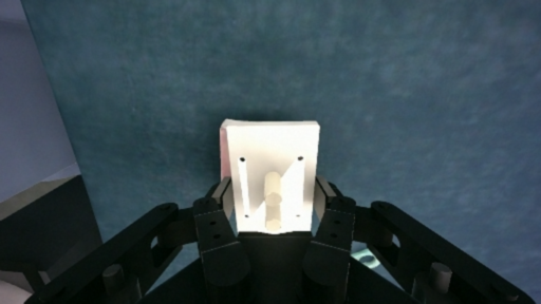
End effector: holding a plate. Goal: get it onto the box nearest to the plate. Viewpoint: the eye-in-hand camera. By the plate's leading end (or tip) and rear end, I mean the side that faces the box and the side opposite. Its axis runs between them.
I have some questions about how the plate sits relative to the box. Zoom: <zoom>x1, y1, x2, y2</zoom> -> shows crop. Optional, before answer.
<zoom>180, 80, 380, 280</zoom>
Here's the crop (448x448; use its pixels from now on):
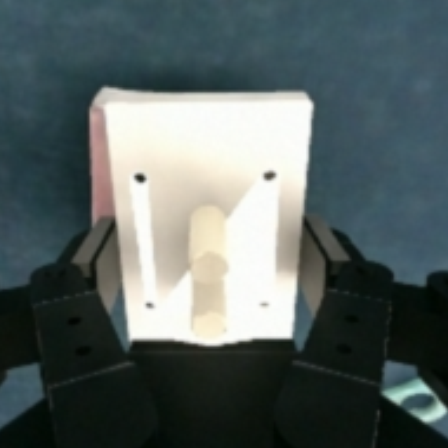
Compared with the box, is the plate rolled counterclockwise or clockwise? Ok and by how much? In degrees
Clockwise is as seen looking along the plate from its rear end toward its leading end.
6 degrees counterclockwise
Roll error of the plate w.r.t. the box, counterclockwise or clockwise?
Counterclockwise
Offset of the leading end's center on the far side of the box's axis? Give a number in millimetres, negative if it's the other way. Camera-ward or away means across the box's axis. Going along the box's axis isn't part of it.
+1
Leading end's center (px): (209, 231)
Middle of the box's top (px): (162, 208)
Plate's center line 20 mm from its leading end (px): (209, 267)
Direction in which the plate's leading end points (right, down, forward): [0.00, -0.41, 0.91]
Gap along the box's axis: 11 mm
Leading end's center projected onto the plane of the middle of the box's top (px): (209, 214)
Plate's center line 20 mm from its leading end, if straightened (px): (209, 268)
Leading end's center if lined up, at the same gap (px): (159, 225)
